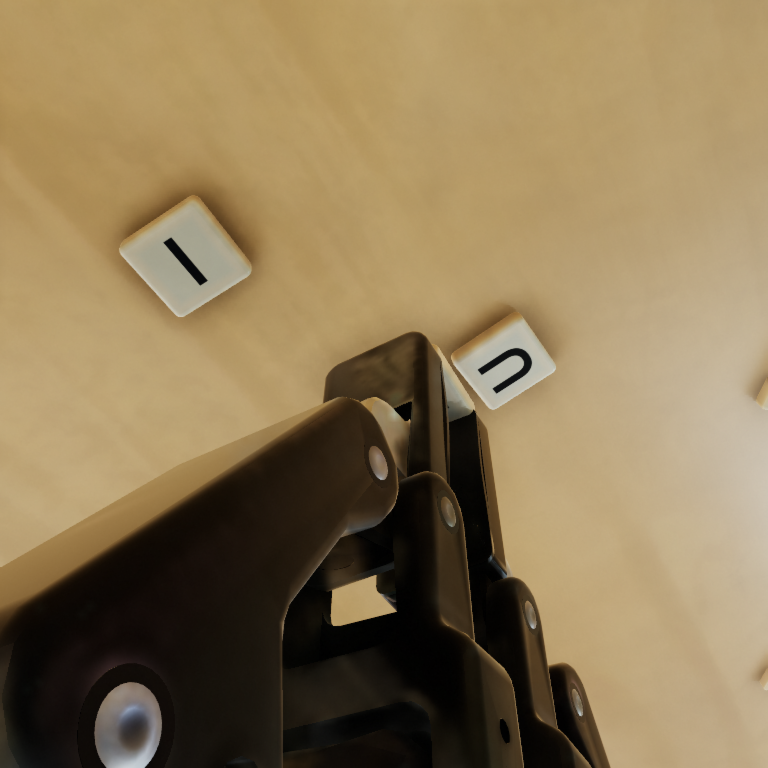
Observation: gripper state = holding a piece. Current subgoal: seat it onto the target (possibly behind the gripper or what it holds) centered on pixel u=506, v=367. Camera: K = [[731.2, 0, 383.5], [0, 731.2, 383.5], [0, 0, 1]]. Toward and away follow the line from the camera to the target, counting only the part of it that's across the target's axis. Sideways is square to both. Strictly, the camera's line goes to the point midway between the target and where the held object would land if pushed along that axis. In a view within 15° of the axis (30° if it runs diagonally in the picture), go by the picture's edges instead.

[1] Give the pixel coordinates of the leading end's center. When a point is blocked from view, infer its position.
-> (413,389)
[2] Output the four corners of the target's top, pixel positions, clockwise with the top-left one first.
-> (451,363), (522,316), (559,370), (491,413)
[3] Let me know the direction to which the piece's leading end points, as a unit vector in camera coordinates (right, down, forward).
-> [0.06, -0.67, 0.74]
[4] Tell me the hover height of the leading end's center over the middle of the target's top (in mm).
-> 18.7 mm
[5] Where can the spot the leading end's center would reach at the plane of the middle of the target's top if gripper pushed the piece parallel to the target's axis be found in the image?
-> (398,341)
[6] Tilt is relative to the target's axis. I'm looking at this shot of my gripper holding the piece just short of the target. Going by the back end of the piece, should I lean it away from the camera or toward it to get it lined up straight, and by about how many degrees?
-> Toward the camera, 2°
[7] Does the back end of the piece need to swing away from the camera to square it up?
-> No
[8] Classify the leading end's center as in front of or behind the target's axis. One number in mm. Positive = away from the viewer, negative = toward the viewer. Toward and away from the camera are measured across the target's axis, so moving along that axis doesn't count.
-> -18.2
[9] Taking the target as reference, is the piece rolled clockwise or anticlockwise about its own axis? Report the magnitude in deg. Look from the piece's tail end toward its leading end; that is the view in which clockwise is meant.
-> clockwise, 6°
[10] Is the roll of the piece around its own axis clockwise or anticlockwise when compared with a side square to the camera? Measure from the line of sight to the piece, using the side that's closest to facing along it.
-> anticlockwise
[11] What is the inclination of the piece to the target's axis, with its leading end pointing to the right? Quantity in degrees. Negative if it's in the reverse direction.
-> +14
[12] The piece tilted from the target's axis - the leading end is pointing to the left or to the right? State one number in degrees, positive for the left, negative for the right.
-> -14
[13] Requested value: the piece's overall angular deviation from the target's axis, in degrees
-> 14°
